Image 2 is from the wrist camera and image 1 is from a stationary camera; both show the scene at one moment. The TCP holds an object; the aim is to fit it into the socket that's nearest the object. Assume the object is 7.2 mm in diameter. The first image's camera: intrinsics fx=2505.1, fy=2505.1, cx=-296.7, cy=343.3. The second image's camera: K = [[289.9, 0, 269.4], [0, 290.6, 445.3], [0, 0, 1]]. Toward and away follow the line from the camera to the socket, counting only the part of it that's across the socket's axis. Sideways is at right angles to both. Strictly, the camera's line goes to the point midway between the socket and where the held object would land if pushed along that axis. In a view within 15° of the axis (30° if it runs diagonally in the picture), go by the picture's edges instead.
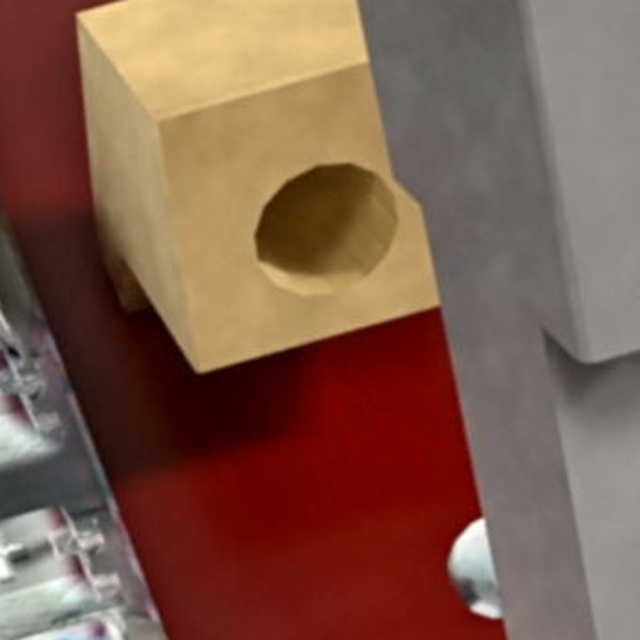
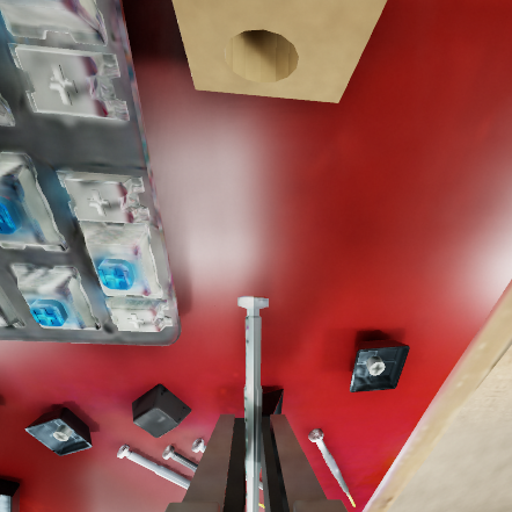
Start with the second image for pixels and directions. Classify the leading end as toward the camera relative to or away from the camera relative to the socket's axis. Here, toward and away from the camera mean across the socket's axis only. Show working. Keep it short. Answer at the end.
The second image: leading end at x=253, y=296, socket at x=261, y=59
The first image: leading end at x=497, y=555, socket at x=326, y=230
Let g be the gap along the axis, d the offset away from the second image's camera, and s the offset to the right in the second image
s ≈ -0.9 mm
In the second image it looks 32.4 mm out along the axis: 0.9 g + 0.43 d = 32.4
In the first image it looks 23.6 mm out along the axis: 0.54 g + 0.76 d + 0.35 s = 23.6
Solving: g = 31.7 mm, d = 8.9 mm
=> Away

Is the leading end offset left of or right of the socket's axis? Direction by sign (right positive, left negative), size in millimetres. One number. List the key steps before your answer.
Leading end at x=253, y=296, socket at x=261, y=59
Gap along the axis ≈ 31.7 mm
Pushed straight in, it lands at x=255, y=94
Its miss has a component of 5.8 px left
Scale that way ≈ 6.14 px/mm
Offset = 5.8 / 6.14 = 0.9 mm
=> -0.9

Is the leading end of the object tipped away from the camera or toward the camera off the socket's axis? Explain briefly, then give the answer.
If it were straight, the object would be seen about 91° from end-on
It's seen about 88° from end-on
Its rear end leans 91 - 88 = 3° toward the camera, so its leading end points away from the camera
=> Away
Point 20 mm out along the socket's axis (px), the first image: x=427, y=355
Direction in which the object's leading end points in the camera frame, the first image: [-0.11, -0.43, 0.90]
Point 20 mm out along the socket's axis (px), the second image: x=258, y=224
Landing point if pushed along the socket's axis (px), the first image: x=331, y=332

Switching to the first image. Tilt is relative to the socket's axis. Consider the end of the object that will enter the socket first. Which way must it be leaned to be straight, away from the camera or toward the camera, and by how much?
Toward the camera, 3°
